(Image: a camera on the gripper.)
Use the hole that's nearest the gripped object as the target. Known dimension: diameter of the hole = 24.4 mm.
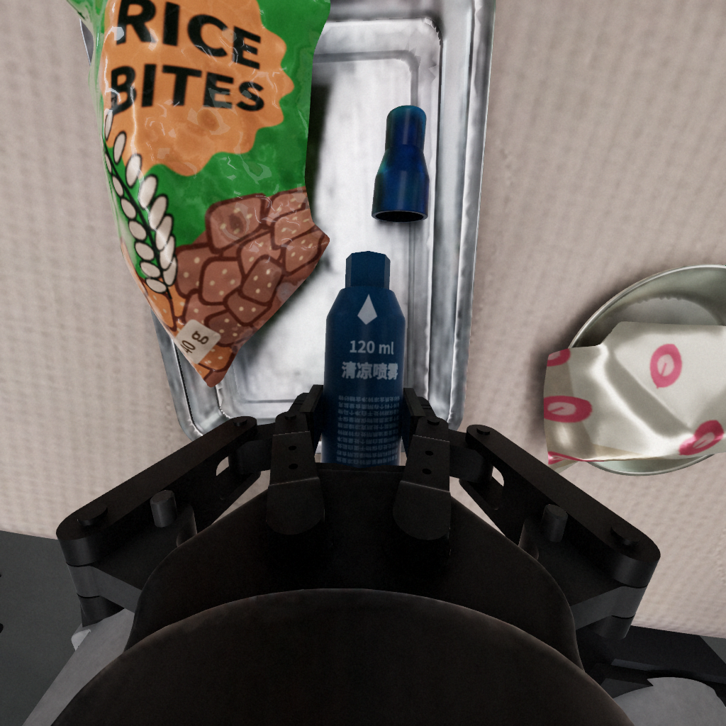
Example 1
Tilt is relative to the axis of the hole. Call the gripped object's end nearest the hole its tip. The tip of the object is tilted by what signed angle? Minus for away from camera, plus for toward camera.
-16.2°

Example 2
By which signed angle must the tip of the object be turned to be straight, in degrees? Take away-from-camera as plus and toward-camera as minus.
-16.2°

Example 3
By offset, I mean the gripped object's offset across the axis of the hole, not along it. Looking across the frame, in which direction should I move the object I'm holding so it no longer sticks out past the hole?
To the right.

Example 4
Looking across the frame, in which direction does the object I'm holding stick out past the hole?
To the left.

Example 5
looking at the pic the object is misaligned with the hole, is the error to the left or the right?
to the left
